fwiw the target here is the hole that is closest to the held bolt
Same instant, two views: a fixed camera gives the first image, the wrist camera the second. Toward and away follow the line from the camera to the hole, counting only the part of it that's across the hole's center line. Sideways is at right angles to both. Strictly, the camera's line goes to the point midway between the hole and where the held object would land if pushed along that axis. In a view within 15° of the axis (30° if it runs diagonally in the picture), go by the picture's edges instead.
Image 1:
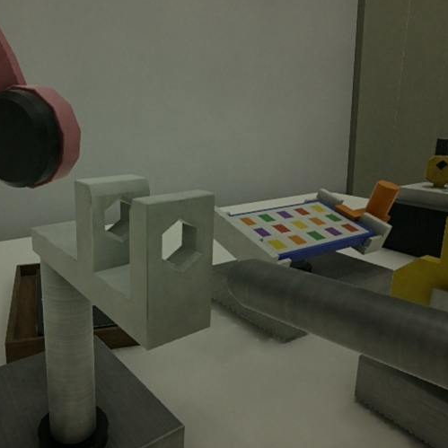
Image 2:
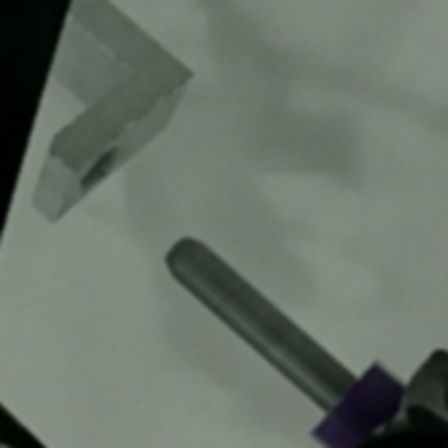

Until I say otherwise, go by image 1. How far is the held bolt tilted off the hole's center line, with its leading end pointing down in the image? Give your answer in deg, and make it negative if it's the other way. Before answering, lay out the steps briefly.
Leading end at [236, 277]
20 mm back along its center line: [364, 321]
If it were straight, that would be at [357, 331]
The difference has a component of 12.3 px up in the image
At about 7.99 px/mm, that's 12.3 / 7.99 = 1.5 mm
Its back end leans asin(1.5 / 20) = 4° that way, so its leading end points down in the image
Final answer: 4
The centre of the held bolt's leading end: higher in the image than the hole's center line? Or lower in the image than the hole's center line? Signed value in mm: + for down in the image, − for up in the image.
1.5
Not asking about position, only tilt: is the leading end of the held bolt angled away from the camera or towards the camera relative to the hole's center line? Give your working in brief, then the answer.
Leading end at [236, 277]
20 mm back along its center line: [364, 321]
If it were straight, that would be at [357, 331]
The difference has a component of 3.8 px away from the camera
At about 3.69 px/mm, that's 3.8 / 3.69 = 1.0 mm
Its back end leans asin(1.0 / 20) = 3° that way, so its leading end points towards the camera
Final answer: Towards
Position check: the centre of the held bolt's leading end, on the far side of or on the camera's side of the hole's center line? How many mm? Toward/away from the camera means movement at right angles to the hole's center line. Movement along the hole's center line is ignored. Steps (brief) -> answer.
Image 1: leading end at [236, 277], hole at [182, 244]
Image 2: leading end at [174, 247], hole at [101, 167]
Let g be the gap along the axis, d the offset away from image 1's camera, and s the offset downward in image 1
s ≈ 1.5 mm
In image 1 it looks 10.3 mm out along the axis: 0.68 g + 0.73 d - 0.01 s = 10.3
In image 2 it looks 18.5 mm out along the axis: 0.98 g - 0.11 d + 0.18 s = 18.5
Solving: g = 18.3 mm, d = -2.9 mm
Final answer: 2.9 mm to the camera's side
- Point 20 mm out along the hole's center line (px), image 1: [258, 276]
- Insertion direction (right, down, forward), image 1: [-0.53, -0.17, 0.83]
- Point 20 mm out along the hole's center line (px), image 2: [187, 245]
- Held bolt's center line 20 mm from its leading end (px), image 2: [262, 325]
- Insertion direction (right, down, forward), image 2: [-0.74, -0.66, 0.17]
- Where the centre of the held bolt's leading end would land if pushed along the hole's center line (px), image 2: [97, 177]
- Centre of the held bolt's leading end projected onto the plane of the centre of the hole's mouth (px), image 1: [169, 247]
